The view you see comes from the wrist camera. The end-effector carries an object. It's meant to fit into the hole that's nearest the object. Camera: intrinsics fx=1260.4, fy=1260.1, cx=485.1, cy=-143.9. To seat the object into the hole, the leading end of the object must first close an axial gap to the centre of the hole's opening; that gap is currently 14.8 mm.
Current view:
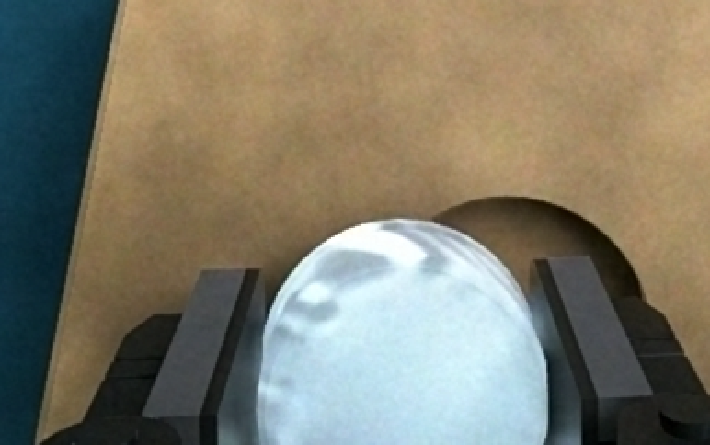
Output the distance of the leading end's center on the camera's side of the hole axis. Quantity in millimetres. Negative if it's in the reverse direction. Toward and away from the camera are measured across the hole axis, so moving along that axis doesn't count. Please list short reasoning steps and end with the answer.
Leading end at (400, 354), hole at (508, 341)
Gap along the axis ≈ 14.8 mm
Pushed straight in, it lands at (407, 313)
Its miss has a component of 21.5 px towards the camera
Scale that way ≈ 7.79 px/mm
Offset = 21.5 / 7.79 = 2.8 mm
=> +2.8
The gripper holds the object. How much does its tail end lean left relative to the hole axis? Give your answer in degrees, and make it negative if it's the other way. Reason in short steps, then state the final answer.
Leading end at (400, 354)
10 mm back along its center line: (399, 386)
If it were straight, that would be at (394, 387)
The difference has a component of 5.7 px right
At about 9.07 px/mm, that's 5.7 / 9.07 = 0.6 mm
Its tail end leans asin(0.6 / 10) = 3° that way, so its leading end points left
=> -3
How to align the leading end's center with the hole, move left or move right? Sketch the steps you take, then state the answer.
Leading end at (400, 354), hole at (508, 341)
Gap along the axis ≈ 14.8 mm
Pushed straight in, it lands at (407, 313)
Its miss has a component of 102.3 px left
Scale that way ≈ 7.7 px/mm
Offset = 102.3 / 7.7 = 13.3 mm
=> Right
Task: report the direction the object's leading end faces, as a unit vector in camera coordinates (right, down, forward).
[-0.06, 0.04, 1.00]
